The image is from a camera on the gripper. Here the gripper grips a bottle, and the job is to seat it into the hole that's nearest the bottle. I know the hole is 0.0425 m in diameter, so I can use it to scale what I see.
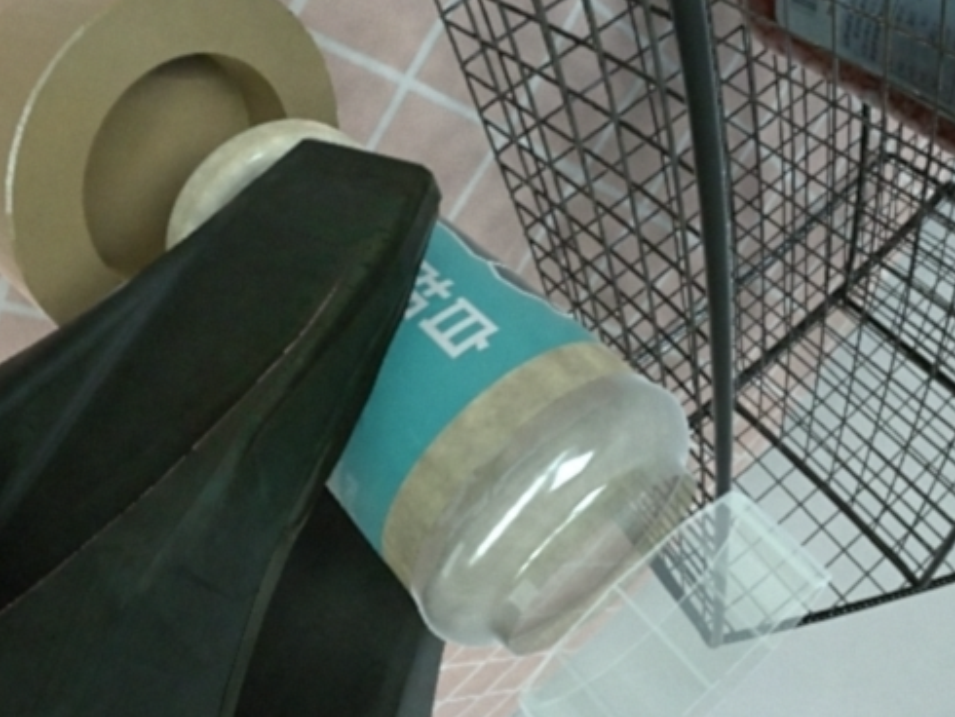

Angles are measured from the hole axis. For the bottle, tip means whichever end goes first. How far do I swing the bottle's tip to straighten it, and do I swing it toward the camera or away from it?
5°, toward the camera
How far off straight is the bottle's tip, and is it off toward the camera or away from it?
5°, away from the camera
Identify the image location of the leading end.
(267, 220)
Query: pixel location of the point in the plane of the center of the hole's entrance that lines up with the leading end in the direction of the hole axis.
(228, 201)
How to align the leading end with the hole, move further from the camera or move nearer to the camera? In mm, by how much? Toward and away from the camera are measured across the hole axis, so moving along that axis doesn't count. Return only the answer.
nearer, 9 mm
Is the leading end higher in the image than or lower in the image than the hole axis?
lower
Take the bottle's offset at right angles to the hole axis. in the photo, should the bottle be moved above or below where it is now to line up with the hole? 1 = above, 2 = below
1
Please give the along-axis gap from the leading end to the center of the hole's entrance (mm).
11 mm
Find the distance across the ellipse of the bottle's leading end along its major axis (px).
222 px
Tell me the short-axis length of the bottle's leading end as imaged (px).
169 px
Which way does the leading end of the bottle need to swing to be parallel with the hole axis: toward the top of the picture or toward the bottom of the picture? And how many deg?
down, 12°
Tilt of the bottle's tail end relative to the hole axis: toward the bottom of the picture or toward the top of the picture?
down
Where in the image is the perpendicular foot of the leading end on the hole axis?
(233, 195)
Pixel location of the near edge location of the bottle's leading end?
(182, 178)
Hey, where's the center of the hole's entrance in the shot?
(195, 177)
